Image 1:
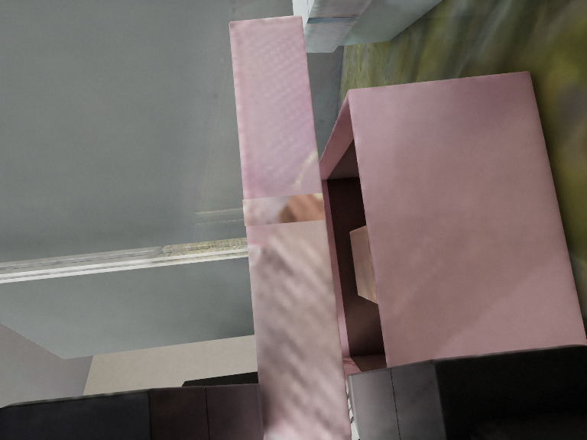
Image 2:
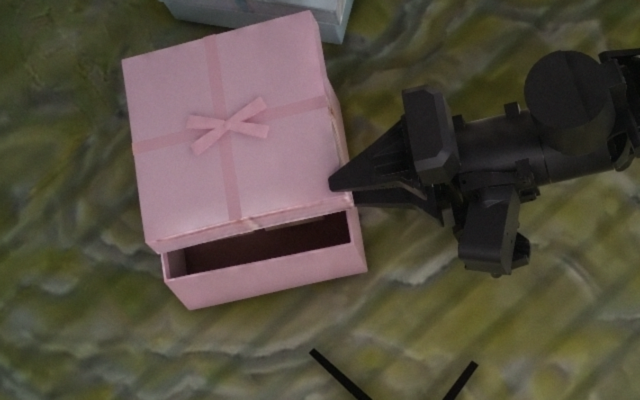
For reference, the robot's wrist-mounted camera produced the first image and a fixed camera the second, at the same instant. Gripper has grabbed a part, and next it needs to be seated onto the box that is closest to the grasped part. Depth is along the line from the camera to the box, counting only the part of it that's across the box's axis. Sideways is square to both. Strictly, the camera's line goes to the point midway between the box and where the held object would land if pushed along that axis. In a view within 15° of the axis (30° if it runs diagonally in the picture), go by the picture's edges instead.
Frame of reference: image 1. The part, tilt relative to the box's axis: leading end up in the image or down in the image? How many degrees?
down, 0.5 degrees
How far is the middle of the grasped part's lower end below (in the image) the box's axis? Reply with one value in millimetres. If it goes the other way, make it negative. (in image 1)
-24.6
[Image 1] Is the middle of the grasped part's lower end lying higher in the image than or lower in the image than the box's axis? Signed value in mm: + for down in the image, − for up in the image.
-24.6
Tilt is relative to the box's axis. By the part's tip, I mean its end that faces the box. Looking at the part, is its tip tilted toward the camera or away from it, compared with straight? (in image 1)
toward
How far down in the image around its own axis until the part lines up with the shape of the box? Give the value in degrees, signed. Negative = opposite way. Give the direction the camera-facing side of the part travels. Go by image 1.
0.6
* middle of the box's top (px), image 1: (338, 268)
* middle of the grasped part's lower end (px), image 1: (315, 228)
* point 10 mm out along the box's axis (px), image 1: (321, 270)
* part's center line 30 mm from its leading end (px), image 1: (264, 234)
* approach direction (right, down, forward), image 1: [0.99, -0.11, 0.06]
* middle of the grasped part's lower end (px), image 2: (240, 138)
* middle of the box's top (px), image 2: (244, 173)
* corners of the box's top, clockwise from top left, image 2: (138, 105), (324, 65), (354, 244), (162, 283)
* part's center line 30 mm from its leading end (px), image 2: (229, 124)
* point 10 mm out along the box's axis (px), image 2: (241, 169)
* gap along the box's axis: 10.6 mm
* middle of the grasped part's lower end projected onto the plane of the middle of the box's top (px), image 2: (243, 143)
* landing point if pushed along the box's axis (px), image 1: (333, 226)
